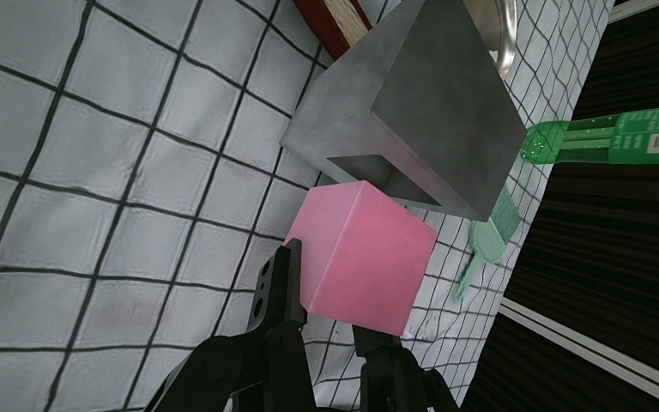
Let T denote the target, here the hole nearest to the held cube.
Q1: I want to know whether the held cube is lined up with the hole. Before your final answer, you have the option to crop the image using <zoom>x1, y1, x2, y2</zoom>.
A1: <zoom>270, 110, 550, 390</zoom>
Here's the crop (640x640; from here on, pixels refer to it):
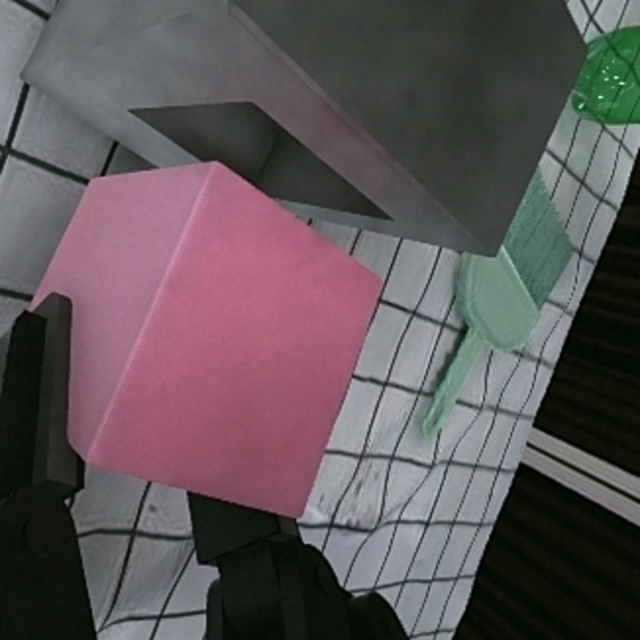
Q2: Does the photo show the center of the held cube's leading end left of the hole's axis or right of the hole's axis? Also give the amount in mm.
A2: Right, 1.2 mm
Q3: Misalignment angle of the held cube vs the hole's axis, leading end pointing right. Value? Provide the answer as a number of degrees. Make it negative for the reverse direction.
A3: -4
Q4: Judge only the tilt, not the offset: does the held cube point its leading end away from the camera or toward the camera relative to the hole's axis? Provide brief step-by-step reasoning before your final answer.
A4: If it were straight, the held cube would be seen about 82° from end-on
It's seen about 74° from end-on
Its rear end leans 82 - 74 = 8° toward the camera, so its leading end points away from the camera
Answer: Away
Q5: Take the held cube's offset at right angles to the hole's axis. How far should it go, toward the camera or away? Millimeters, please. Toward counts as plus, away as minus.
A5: -11.6 mm
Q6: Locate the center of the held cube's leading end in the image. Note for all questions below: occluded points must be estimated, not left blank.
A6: (224, 222)
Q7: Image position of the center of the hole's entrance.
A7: (249, 160)
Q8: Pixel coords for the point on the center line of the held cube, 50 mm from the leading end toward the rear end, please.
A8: (138, 436)
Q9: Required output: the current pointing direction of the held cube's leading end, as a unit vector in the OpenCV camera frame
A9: [0.40, -0.89, 0.20]
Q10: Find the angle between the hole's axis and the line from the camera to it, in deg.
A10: 74°
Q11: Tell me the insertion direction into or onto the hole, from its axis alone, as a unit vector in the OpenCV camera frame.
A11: [0.45, -0.89, 0.06]
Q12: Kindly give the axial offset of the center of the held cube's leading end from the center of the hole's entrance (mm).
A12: 18.8 mm
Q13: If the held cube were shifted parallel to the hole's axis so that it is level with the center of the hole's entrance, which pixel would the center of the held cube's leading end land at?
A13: (260, 150)
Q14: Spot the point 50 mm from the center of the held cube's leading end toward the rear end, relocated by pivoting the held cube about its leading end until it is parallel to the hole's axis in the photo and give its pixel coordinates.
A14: (127, 420)
